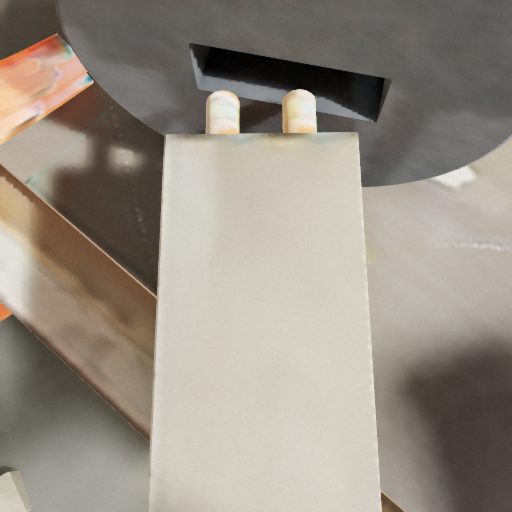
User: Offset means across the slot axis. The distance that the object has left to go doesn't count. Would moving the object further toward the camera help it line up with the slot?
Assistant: Yes
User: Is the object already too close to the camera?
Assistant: No
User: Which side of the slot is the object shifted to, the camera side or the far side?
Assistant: The far side, 1.0 mm.
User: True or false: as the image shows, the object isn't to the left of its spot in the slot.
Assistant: False
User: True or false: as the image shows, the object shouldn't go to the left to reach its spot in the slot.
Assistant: True
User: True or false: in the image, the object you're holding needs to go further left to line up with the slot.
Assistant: False
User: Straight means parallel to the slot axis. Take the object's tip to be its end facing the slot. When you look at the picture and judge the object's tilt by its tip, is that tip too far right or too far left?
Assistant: The tip is too far left.
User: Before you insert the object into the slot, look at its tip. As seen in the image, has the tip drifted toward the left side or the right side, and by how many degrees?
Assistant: The left side, 12.9 degrees
